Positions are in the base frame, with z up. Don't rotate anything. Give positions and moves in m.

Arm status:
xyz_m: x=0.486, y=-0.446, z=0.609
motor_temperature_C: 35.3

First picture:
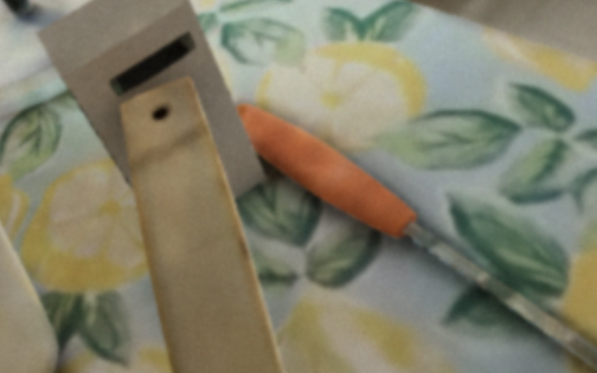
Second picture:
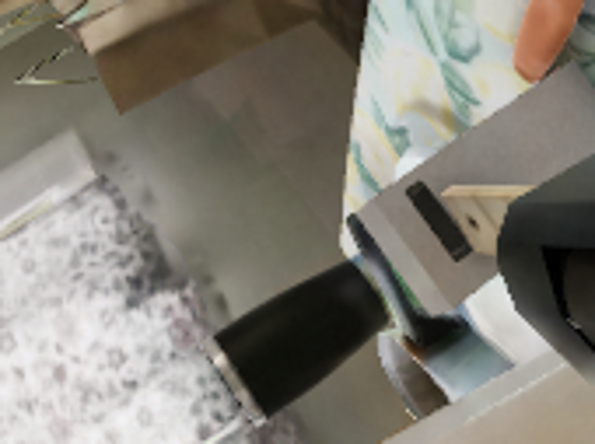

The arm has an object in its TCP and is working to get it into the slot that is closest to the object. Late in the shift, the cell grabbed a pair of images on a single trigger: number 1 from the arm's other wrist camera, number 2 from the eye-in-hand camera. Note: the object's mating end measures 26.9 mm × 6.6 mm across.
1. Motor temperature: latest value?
35.3 C
